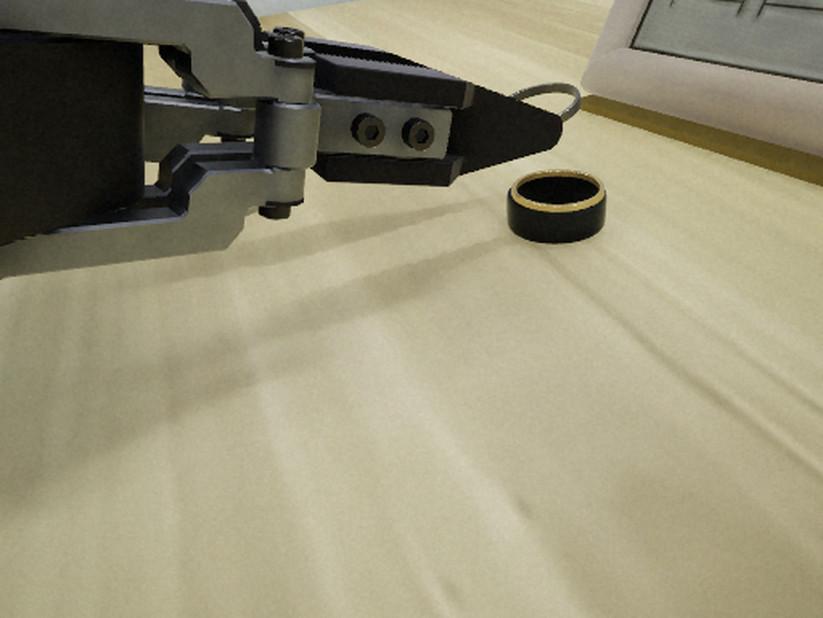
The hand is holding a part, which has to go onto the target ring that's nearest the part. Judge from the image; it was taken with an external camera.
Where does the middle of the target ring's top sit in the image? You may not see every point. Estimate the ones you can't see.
[557, 185]
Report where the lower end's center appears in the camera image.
[536, 112]
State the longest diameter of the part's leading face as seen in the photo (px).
91 px
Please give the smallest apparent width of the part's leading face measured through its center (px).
38 px
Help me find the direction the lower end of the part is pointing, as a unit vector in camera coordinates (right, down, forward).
[0.31, 0.74, 0.59]
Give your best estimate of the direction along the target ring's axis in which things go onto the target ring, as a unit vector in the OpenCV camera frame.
[0.09, 0.84, 0.53]
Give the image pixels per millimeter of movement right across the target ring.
4.4
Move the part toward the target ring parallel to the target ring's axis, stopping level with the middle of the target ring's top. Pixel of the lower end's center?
[536, 169]
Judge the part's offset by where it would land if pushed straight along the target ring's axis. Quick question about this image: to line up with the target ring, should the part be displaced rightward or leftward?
It should be displaced rightward.
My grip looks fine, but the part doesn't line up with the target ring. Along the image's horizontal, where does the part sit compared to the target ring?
To the left of it.
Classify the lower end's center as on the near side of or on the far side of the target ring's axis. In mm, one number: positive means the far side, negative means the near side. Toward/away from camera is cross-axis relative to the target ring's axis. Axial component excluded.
+10.7
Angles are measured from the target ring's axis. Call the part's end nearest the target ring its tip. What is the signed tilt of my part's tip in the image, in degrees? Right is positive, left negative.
11.7°
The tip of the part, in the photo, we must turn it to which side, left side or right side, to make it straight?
left
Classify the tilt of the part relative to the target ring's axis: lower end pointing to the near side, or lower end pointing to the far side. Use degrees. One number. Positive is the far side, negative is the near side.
+7.9
